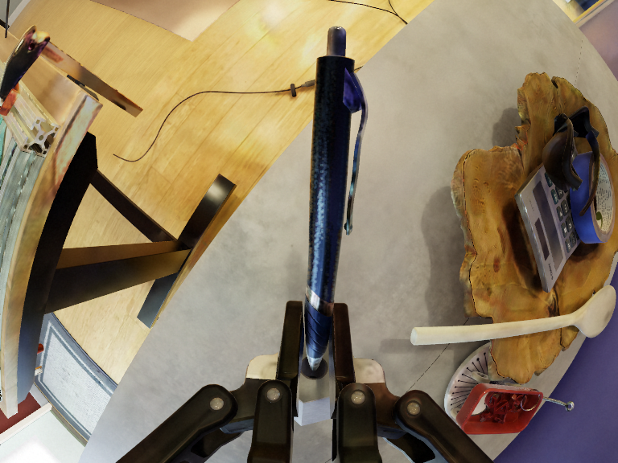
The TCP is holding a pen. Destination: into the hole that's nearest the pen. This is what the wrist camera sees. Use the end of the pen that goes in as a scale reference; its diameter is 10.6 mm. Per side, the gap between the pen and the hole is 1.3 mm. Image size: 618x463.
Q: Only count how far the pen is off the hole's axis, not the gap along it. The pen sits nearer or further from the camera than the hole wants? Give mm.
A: Nearer, 1.6 mm.

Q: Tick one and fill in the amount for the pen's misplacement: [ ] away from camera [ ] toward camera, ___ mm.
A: Toward camera, 1.6 mm

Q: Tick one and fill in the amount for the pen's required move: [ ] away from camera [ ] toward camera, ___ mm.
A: Away from camera, 1.6 mm

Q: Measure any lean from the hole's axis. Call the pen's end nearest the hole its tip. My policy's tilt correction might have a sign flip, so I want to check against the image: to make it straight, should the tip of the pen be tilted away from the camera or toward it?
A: The tip should be tilted away from the camera.

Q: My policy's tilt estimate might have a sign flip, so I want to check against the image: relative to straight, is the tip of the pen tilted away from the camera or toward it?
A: The tip is tilted toward the camera.

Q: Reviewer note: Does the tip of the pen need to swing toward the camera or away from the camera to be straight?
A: The tip needs to swing 7° away from the camera.
